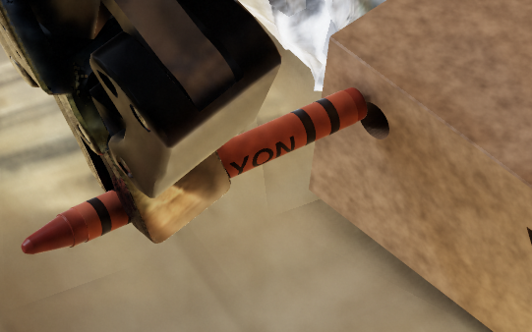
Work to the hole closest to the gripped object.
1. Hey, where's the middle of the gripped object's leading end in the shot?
(358, 102)

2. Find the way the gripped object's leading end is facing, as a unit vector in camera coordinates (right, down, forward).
[0.79, -0.39, 0.47]

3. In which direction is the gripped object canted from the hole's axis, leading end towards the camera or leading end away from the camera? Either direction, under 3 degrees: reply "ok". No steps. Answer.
Towards

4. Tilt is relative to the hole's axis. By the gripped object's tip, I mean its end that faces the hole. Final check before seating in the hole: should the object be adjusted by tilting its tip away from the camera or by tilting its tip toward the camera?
It should be adjusted by tilting its tip 6.0° away from the camera.

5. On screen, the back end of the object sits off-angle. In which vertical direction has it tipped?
Up

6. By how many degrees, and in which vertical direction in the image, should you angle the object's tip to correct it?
8.6° up

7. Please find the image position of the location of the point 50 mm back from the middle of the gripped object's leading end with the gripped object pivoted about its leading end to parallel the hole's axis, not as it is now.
(195, 209)

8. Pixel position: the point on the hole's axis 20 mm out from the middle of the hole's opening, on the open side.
(310, 162)

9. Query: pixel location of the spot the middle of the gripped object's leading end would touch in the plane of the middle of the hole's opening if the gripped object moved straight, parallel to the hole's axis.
(364, 98)

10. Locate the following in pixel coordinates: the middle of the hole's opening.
(373, 120)

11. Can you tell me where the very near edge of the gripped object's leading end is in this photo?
(365, 97)

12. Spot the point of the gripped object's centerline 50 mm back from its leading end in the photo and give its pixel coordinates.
(168, 185)
